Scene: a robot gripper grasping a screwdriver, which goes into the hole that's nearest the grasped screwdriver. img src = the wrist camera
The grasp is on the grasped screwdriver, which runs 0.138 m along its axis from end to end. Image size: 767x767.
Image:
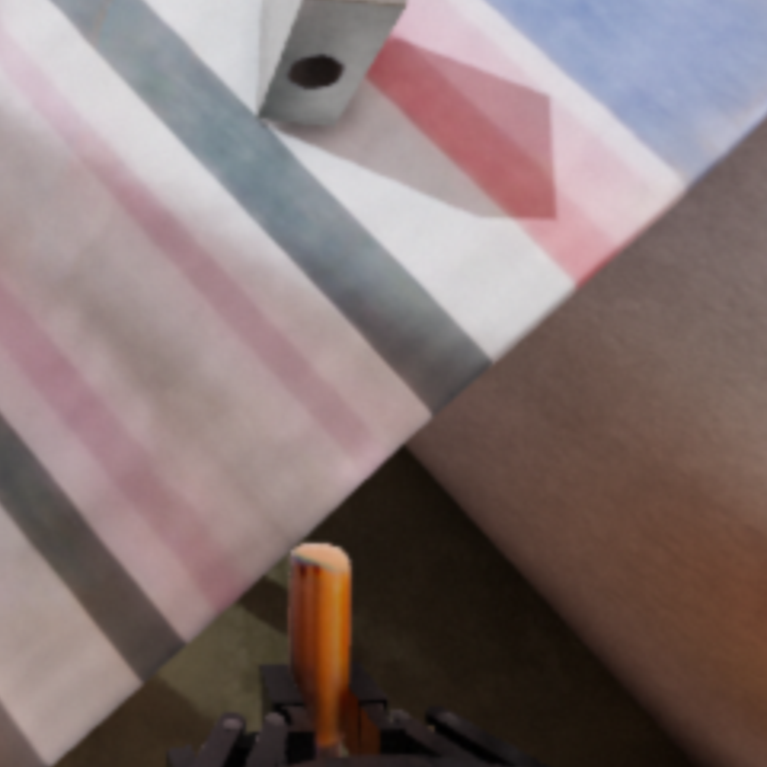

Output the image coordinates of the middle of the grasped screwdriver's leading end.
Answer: (319, 547)
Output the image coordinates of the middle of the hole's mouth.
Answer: (315, 72)
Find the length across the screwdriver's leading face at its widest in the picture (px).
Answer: 52
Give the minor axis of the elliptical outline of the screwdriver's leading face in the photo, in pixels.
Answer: 17
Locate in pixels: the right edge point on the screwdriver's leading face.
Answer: (345, 549)
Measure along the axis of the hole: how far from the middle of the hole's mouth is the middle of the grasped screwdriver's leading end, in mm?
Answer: 138 mm
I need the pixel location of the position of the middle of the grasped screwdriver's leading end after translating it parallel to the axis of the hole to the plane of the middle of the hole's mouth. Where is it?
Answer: (327, 67)
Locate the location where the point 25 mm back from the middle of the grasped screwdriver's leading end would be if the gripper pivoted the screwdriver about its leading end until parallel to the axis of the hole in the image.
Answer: (317, 652)
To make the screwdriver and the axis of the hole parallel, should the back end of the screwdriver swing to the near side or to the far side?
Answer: Near side
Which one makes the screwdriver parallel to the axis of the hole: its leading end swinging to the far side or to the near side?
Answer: Far side
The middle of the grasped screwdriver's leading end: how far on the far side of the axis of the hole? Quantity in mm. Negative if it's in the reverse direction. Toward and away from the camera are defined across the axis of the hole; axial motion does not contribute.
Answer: -2
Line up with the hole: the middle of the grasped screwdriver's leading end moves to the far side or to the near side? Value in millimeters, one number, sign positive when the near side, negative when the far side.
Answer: -2
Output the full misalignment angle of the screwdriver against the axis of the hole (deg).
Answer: 15.2
